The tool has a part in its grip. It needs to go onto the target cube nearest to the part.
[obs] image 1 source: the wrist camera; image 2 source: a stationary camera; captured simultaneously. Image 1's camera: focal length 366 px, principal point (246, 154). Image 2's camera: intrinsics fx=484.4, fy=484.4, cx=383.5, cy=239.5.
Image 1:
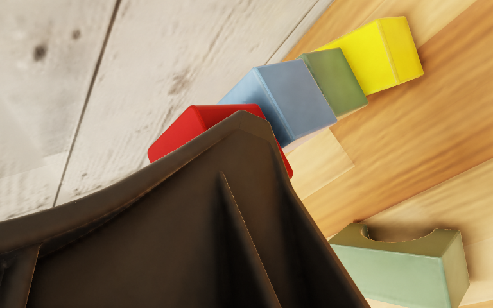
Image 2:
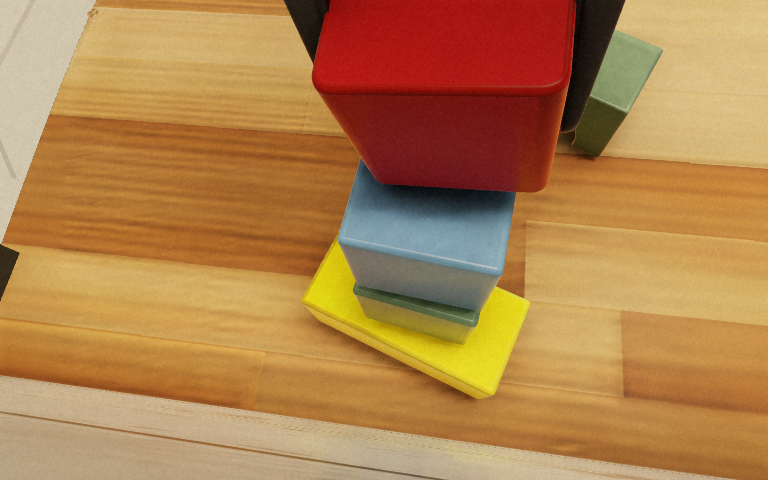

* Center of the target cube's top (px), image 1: (249, 122)
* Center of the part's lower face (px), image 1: (248, 157)
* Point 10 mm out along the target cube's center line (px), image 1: (229, 128)
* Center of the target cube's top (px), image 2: (434, 182)
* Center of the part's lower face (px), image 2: (465, 111)
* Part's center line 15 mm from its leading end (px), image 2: (456, 57)
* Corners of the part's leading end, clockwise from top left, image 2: (396, 40), (561, 36), (547, 195), (370, 184)
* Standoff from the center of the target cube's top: 5.9 mm
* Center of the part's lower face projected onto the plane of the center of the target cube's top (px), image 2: (462, 130)
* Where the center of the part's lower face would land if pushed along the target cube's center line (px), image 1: (259, 153)

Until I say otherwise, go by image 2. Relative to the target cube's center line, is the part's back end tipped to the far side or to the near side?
Near side

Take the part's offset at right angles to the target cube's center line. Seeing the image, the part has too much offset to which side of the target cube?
The right

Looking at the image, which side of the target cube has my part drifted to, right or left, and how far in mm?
Right, 4.0 mm

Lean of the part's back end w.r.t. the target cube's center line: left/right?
Left

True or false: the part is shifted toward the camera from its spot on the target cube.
False

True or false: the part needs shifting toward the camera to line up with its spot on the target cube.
True

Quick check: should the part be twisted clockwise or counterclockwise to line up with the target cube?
clockwise

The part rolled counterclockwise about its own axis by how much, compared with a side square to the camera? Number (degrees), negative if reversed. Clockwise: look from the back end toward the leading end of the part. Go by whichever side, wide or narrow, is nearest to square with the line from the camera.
-15
